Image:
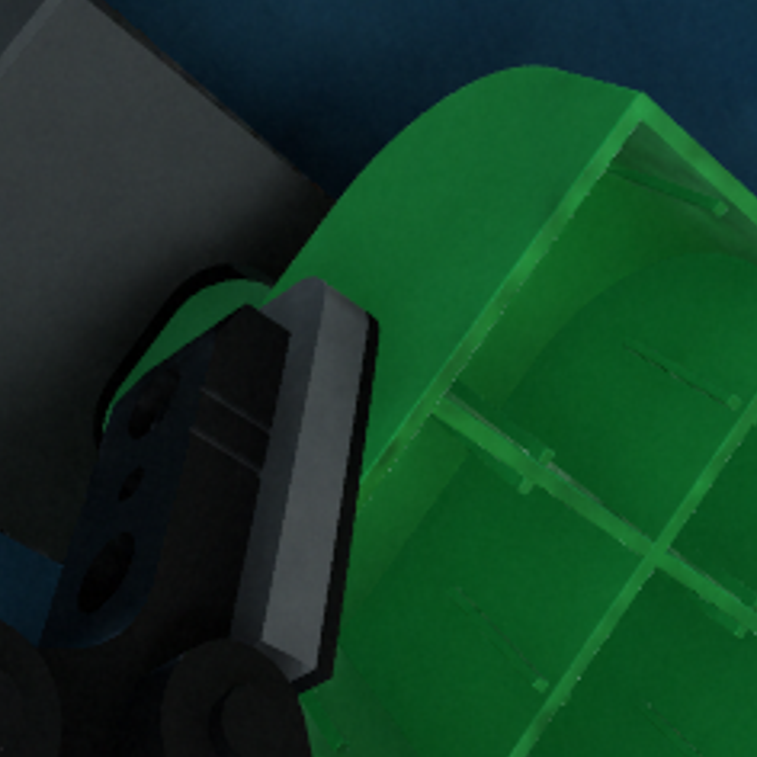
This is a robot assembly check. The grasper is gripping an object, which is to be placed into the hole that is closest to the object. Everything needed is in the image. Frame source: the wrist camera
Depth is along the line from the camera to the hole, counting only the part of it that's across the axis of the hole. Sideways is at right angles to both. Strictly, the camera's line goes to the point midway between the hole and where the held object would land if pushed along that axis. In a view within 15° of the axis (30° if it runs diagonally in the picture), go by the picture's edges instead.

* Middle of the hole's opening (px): (315, 455)
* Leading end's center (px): (336, 468)
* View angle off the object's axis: 30°
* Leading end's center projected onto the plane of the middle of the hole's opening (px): (316, 454)
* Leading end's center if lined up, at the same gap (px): (335, 468)
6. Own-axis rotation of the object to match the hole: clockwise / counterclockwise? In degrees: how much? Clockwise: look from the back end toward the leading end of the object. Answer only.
2° clockwise
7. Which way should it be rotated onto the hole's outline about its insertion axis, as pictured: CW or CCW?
CW
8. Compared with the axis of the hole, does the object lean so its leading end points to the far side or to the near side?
Far side
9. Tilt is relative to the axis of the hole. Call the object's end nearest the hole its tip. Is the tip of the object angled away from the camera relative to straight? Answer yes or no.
yes
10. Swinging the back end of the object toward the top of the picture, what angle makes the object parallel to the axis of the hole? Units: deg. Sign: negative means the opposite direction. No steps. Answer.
7
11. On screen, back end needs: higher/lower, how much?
Higher, 7°
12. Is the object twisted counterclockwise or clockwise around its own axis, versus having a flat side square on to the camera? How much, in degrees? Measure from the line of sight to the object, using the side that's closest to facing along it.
13° counterclockwise
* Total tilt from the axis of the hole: 9°
